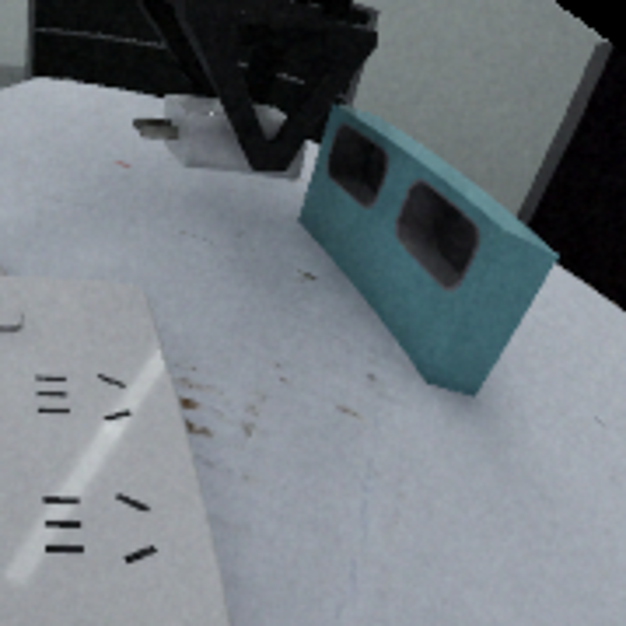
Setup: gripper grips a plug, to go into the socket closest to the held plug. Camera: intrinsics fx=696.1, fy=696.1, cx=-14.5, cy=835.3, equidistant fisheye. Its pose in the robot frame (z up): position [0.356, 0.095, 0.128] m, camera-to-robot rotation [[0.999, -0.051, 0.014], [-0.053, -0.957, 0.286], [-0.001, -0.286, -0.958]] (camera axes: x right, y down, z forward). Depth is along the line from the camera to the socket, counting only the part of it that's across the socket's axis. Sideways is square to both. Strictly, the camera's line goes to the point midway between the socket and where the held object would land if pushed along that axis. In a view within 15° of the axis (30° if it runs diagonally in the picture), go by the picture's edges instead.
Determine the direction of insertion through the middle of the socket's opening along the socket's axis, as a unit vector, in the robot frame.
[1.00, 0.00, 0.00]
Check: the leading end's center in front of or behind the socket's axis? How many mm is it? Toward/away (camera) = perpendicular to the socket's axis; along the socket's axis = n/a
Hard to tell from this view: probably between 1 mm in front and 13 mm behind. I'd look again from closer, or from another side.
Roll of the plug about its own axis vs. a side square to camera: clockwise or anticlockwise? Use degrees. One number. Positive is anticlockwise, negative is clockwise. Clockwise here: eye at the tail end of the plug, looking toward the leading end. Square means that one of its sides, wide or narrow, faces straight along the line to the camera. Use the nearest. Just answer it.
-14.3
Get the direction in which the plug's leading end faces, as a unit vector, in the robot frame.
[1.00, -0.03, 0.08]
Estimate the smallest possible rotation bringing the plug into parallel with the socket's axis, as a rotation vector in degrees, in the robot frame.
[0, 5, 2]
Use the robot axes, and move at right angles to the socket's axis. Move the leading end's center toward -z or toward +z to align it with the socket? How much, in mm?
0 mm
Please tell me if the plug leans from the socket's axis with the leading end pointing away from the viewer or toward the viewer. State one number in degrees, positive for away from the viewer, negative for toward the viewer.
-2.7
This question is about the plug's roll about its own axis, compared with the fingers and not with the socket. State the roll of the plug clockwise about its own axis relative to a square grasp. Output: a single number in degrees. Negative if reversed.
-0.3
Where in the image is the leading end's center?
(286, 143)
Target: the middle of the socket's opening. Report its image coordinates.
(355, 164)
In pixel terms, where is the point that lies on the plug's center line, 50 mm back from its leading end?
(171, 129)
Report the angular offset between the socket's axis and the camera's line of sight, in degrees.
61.6°
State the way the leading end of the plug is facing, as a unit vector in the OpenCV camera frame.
[1.00, -0.05, -0.07]
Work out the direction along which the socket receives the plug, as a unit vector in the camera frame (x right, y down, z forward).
[1.00, -0.05, 0.01]
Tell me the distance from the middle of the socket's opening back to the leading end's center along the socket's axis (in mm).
31 mm
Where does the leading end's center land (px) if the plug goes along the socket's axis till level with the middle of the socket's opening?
(350, 160)
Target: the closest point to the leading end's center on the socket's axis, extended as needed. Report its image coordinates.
(291, 147)
